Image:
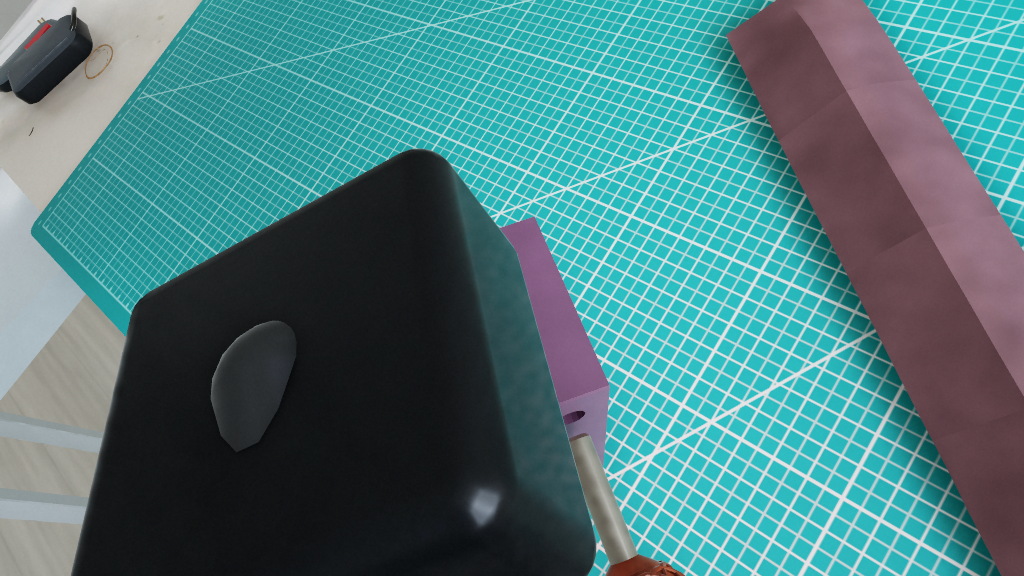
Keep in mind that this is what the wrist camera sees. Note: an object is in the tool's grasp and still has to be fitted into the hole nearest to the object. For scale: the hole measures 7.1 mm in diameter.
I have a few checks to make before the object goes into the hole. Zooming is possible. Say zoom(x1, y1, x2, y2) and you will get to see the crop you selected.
zoom(500, 370, 690, 560)
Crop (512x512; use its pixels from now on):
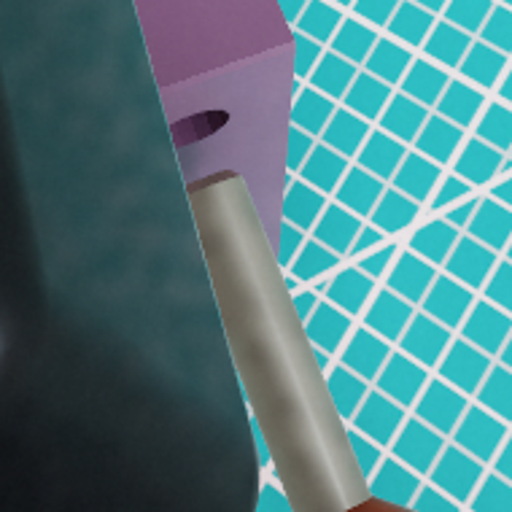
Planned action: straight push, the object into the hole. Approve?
No. Swing the object's back end 13° toward the camera, pivoting on its leading end. Move the object 0.0006 m right and 0.0032 m toward the camera. Then slide it straight in.
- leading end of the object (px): (203, 180)
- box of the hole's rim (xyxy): [151, 109, 229, 149]
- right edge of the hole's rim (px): (230, 114)
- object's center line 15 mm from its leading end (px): (270, 349)
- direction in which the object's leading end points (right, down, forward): [-0.35, -0.89, 0.30]
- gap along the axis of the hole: 0.0035 m
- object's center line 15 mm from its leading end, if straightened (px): (268, 345)
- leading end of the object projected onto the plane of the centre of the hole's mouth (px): (188, 143)
